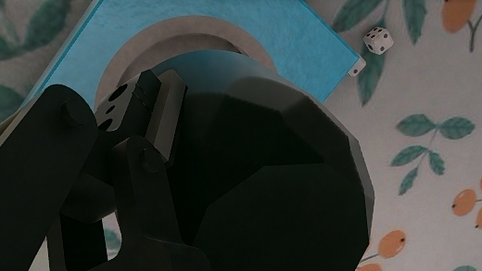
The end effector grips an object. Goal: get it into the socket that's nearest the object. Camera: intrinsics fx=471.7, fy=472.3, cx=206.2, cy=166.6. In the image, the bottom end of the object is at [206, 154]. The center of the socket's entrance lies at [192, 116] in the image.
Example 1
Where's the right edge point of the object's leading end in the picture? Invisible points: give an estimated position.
[300, 143]
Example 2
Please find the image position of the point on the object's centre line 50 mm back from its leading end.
[256, 219]
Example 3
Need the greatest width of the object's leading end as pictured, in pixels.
207 px
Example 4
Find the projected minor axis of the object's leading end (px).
184 px
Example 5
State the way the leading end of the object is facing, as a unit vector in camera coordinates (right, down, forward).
[-0.28, -0.39, 0.88]
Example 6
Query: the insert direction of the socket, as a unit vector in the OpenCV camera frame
[-0.25, -0.40, 0.88]
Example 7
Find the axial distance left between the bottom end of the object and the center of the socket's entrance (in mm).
54.4 mm
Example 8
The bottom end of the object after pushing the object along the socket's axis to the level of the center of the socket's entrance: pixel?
[177, 111]
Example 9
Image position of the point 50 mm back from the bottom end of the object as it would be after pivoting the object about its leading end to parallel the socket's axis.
[252, 221]
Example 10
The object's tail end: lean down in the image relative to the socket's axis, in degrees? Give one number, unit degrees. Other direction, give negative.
-0.5
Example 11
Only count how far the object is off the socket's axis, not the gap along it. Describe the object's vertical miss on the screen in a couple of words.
Too far up
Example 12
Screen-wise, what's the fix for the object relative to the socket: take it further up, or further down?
Take it further down on the screen.
